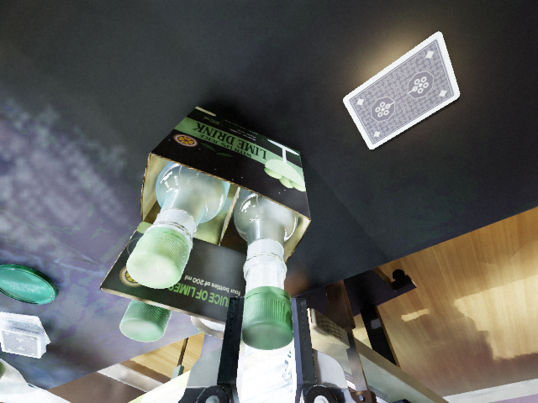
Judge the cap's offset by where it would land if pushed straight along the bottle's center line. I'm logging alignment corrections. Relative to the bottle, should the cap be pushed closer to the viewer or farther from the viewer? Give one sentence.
It should be pushed farther from the viewer.
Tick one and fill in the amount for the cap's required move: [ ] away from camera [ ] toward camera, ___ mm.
Away from camera, 1.8 mm
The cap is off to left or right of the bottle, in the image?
Right
